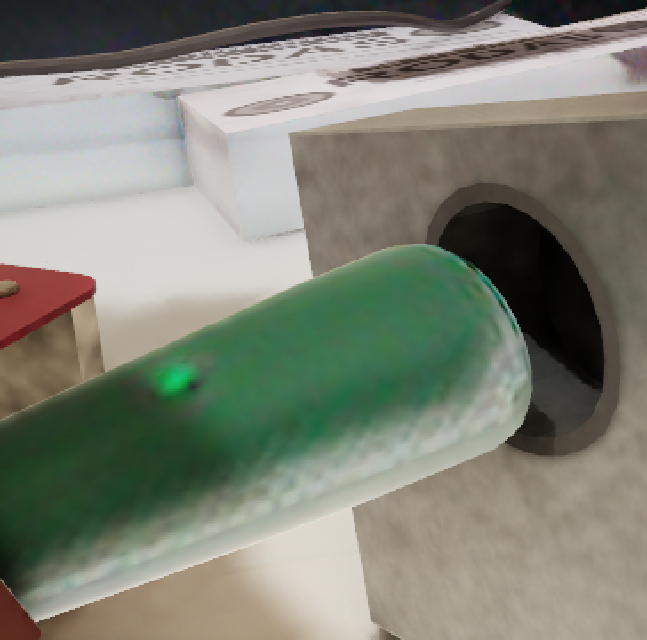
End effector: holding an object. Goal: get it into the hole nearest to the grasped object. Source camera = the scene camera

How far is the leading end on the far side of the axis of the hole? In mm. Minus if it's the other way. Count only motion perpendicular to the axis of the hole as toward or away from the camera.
+3.6
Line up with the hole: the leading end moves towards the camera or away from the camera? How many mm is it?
3.6 mm towards
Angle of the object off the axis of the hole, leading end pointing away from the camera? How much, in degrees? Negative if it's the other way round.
-3
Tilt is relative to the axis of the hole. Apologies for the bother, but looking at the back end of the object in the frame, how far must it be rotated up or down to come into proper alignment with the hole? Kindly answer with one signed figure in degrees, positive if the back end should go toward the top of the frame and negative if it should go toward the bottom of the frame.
+5°
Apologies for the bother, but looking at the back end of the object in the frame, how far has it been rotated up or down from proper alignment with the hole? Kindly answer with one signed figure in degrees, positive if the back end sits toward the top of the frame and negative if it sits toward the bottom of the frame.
-5°
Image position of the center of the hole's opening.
(511, 321)
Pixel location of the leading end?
(469, 337)
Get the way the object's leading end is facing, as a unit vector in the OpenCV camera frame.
[0.83, -0.33, 0.45]
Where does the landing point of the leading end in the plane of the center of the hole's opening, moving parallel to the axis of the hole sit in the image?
(497, 328)
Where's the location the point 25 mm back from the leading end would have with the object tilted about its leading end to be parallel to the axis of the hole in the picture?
(305, 388)
